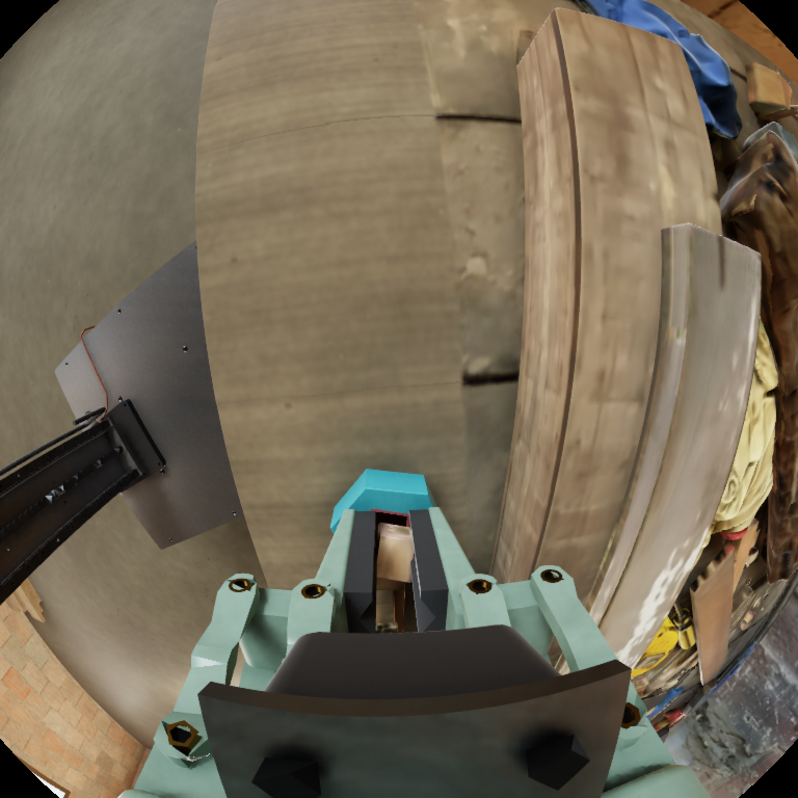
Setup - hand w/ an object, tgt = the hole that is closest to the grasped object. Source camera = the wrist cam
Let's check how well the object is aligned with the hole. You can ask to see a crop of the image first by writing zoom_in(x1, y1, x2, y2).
zoom_in(350, 470, 460, 580)
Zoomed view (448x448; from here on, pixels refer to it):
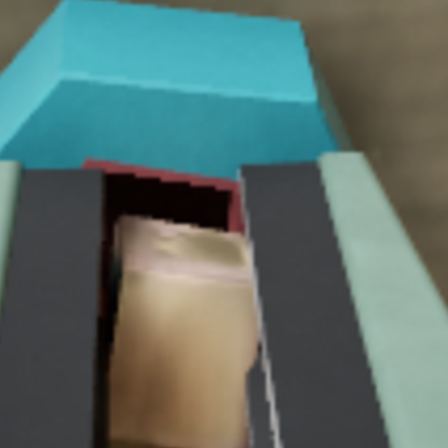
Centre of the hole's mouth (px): x=160, y=265
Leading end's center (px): x=178, y=311
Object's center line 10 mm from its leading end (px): x=181, y=356
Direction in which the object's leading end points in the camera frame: [-0.04, -0.05, 1.00]
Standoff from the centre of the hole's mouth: 3 mm
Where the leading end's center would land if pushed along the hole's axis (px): x=178, y=296

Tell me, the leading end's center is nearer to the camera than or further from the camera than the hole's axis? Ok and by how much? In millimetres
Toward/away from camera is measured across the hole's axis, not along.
Further, 4 mm

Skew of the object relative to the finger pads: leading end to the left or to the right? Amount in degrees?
0 degrees

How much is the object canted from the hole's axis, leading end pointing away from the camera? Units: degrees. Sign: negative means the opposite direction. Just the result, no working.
+12
